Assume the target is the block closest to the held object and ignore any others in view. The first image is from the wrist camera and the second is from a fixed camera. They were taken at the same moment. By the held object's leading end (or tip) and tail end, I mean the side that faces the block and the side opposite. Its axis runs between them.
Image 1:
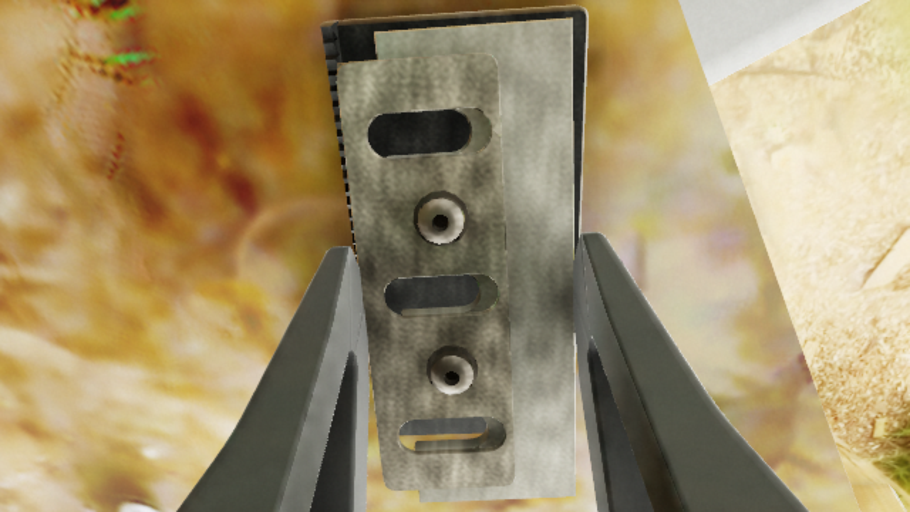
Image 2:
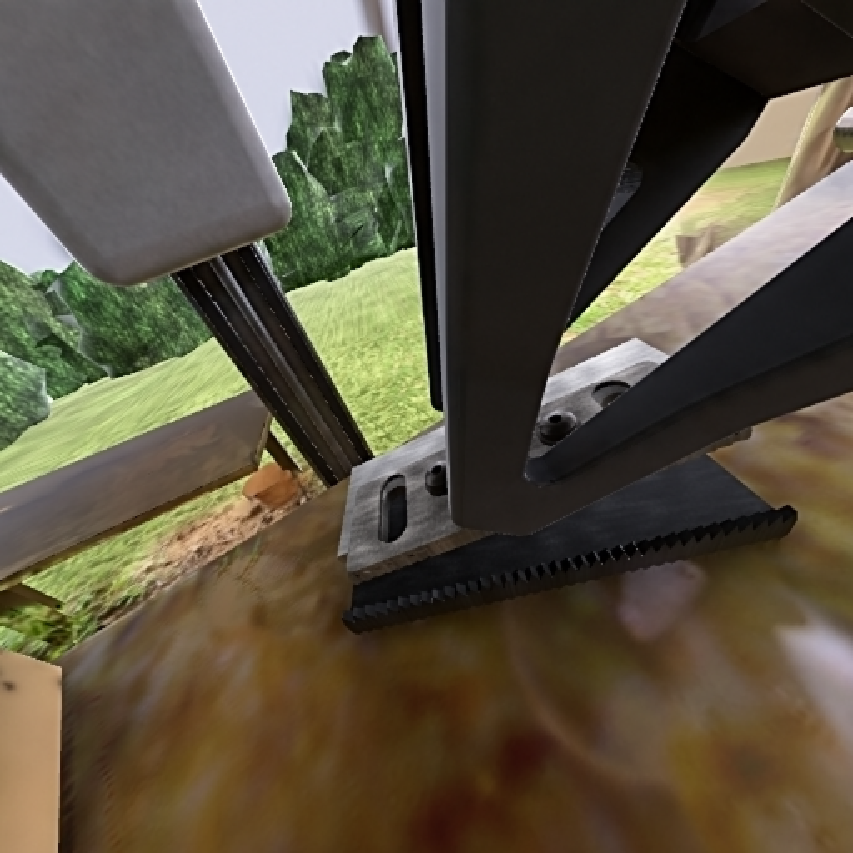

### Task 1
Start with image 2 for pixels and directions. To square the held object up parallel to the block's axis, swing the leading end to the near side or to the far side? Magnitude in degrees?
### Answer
0.7° to the near side

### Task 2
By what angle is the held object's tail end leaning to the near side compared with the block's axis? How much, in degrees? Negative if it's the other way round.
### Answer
0.7

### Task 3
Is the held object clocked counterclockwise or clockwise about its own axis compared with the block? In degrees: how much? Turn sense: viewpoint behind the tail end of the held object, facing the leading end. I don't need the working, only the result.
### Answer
0.8° clockwise

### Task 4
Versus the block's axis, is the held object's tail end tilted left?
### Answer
yes

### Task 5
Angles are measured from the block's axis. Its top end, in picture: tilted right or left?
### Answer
left

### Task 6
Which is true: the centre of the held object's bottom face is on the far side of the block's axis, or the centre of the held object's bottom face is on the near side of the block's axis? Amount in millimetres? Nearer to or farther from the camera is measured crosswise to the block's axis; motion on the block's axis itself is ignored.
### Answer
0 mm
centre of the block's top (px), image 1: [468, 260]
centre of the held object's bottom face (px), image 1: [468, 286]
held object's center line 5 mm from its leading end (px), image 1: [468, 296]
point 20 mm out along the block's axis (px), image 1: [468, 315]
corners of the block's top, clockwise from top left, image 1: [315, 28], [586, 4], [579, 429], [387, 438]
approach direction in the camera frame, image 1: [0.02, -0.44, 0.90]
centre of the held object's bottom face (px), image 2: [501, 459]
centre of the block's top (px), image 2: [518, 495]
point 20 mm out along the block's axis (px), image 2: [506, 436]
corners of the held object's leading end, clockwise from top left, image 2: [356, 474], [637, 347], [779, 429], [340, 592]
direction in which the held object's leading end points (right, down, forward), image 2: [0.45, 0.71, 0.54]
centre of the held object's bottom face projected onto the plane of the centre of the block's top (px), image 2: [510, 497]
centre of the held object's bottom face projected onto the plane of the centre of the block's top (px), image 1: [468, 251]

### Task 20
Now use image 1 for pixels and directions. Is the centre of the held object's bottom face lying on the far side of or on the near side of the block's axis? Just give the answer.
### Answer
near side

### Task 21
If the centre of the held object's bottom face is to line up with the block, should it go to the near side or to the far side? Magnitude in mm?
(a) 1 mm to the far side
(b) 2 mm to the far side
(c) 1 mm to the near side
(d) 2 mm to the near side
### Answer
b
